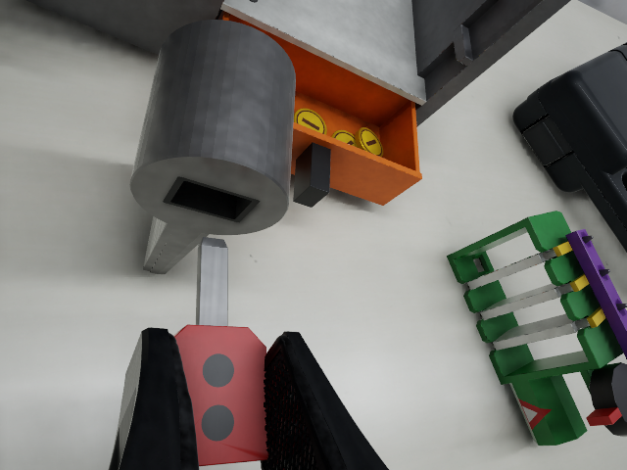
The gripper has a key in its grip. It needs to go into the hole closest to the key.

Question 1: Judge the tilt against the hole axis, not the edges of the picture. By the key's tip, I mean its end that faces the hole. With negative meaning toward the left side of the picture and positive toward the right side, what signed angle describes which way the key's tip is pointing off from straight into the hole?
-6°
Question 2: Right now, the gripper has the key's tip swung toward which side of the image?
Left
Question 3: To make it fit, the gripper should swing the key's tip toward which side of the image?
Right
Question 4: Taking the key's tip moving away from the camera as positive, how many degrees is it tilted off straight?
-3°
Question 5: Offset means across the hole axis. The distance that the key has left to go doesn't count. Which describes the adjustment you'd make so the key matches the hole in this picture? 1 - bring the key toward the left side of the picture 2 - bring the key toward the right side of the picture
1
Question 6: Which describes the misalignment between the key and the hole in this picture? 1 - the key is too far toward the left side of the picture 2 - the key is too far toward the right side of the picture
2
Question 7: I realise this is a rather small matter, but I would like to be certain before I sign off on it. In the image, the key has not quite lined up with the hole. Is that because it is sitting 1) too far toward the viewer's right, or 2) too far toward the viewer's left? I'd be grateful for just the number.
1
